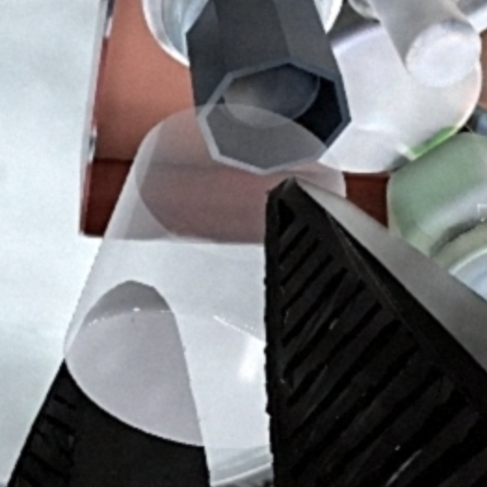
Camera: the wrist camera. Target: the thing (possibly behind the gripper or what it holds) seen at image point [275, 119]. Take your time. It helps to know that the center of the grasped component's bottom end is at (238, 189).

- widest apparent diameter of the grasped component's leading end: 214 px
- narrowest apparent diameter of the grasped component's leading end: 152 px
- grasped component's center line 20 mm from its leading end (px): (212, 296)
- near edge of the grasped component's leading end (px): (221, 103)
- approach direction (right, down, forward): [-0.13, -0.66, 0.74]
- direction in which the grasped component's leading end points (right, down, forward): [0.16, -0.61, 0.78]
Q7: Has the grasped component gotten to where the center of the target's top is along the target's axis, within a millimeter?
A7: no
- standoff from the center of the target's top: 15.9 mm
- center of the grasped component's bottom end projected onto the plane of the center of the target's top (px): (225, 117)
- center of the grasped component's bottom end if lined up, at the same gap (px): (293, 190)
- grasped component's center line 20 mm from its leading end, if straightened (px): (258, 301)
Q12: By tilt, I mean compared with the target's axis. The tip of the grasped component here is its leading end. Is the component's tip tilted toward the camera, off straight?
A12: No.
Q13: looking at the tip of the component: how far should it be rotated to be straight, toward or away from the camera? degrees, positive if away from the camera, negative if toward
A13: -6°
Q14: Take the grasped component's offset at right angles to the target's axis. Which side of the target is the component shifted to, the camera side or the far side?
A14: The camera side, 2.7 mm.
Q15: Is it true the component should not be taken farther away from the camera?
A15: No
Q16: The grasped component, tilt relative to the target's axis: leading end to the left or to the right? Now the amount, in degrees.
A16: right, 16 degrees
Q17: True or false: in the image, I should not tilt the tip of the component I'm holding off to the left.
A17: False
